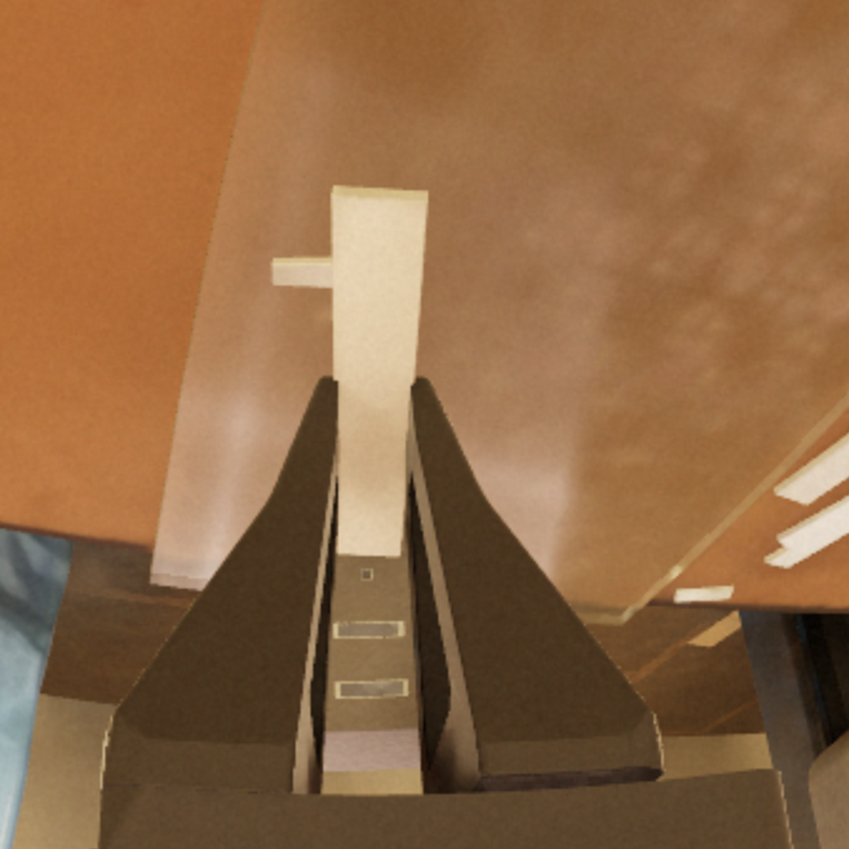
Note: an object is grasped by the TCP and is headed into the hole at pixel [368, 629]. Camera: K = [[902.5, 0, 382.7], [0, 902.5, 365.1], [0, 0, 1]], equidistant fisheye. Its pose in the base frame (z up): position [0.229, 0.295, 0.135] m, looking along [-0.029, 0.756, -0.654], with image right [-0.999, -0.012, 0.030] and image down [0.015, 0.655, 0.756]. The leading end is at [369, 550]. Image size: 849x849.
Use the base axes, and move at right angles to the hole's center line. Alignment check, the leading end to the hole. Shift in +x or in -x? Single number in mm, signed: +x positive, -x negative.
+0.2
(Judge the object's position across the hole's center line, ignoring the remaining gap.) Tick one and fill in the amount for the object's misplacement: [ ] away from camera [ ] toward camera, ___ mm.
Away from camera, 6.0 mm
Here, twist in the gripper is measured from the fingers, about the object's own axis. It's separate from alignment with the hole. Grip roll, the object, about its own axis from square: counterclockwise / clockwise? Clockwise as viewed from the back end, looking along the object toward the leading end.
Clockwise
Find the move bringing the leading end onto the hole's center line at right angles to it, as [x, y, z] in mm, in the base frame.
[0.2, 0.0, 6.0]
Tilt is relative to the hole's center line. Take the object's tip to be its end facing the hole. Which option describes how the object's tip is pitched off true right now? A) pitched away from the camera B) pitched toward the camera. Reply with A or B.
B
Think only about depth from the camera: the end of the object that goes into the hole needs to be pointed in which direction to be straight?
Away from the camera
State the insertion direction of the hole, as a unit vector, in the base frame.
[0.00, 1.00, 0.00]
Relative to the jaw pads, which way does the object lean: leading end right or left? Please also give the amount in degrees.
Right, 1 deg
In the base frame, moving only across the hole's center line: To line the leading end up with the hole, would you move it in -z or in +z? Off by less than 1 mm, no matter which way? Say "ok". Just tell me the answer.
+z
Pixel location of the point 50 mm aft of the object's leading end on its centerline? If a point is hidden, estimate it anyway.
[371, 377]
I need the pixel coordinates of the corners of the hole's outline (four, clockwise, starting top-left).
[337, 624], [399, 622], [399, 635], [338, 637]
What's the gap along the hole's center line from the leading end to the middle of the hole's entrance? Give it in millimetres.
26.1 mm
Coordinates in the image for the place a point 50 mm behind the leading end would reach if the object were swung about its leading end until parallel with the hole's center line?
[368, 396]
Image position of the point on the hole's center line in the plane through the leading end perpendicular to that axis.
[368, 576]
